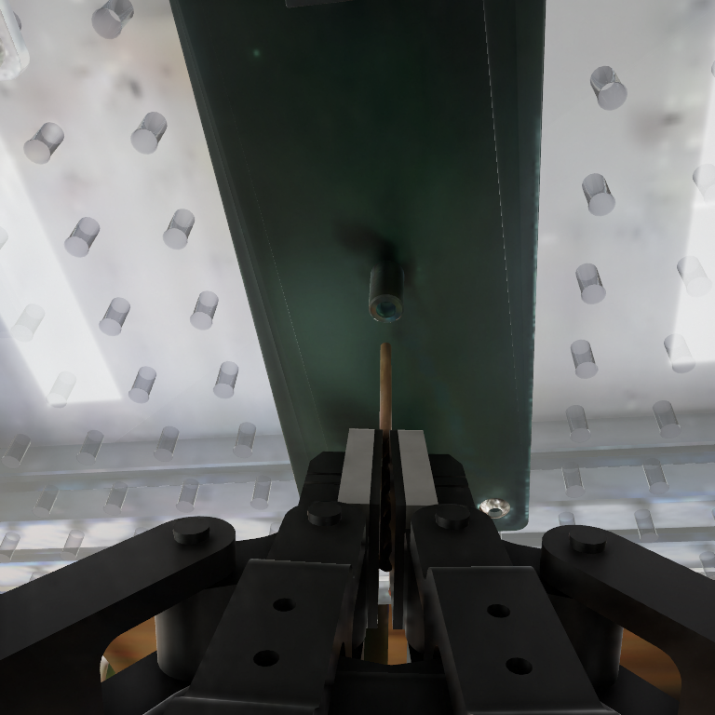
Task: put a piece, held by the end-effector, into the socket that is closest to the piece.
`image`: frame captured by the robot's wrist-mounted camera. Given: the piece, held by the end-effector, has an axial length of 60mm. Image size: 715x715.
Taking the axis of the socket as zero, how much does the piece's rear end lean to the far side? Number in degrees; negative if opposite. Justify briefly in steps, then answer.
Leading end at [385, 345]
50 mm back along its center line: [385, 523]
If it were straight, that would be at [379, 523]
The difference has a component of 0.2 px to the far side
At about 3.47 px/mm, that's 0.2 / 3.47 = 0.1 mm
Its rear end leans asin(0.1 / 50) = 0° that way
Final answer: 0
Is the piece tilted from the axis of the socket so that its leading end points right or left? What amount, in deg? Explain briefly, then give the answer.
Leading end at [385, 345]
50 mm back along its center line: [385, 523]
If it were straight, that would be at [379, 523]
The difference has a component of 5.3 px right
At about 5.59 px/mm, that's 5.3 / 5.59 = 0.9 mm
Its rear end leans asin(0.9 / 50) = 1° that way, so its leading end points left
Final answer: 1 degree left
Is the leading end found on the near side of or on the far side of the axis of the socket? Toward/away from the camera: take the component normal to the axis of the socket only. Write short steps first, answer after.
Leading end at [385, 345], socket at [386, 309]
Gap along the axis ≈ 2.9 mm
Pushed straight in, it lands at [386, 338]
Its miss has a component of 28.2 px to the far side
Scale that way ≈ 3.46 px/mm
Offset = 28.2 / 3.46 = 8.2 mm
Final answer: Far side
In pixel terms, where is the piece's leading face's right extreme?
[391, 346]
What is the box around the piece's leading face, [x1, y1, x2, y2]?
[380, 341, 391, 350]
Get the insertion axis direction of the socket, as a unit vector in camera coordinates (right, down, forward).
[0.05, -0.65, 0.76]
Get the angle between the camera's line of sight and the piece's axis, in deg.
40
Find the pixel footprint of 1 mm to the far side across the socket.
3.6
